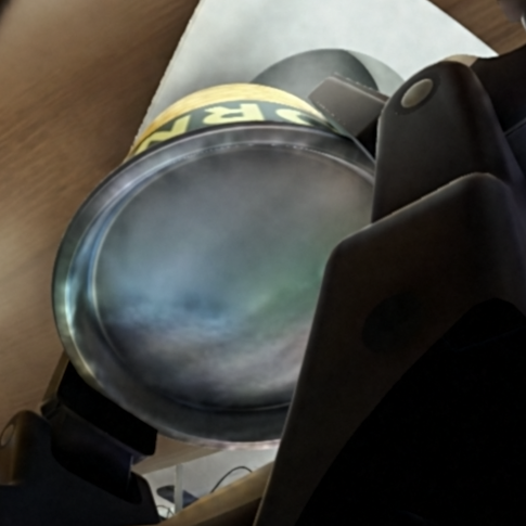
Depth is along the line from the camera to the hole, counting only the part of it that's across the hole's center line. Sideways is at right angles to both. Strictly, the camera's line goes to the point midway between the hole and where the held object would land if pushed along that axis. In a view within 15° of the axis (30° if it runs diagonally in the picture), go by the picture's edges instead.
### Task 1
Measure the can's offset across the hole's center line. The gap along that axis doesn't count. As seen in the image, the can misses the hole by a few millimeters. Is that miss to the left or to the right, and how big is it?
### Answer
To the left, 26 mm

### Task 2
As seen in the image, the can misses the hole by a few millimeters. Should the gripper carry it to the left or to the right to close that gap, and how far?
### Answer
To the right, 26 mm

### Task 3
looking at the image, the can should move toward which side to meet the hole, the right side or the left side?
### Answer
the right side

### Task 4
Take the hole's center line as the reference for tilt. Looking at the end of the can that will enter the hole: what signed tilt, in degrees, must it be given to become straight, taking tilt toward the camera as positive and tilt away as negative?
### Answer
4°

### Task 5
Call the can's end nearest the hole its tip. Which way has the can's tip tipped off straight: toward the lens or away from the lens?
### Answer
Away from the lens, by 4°.
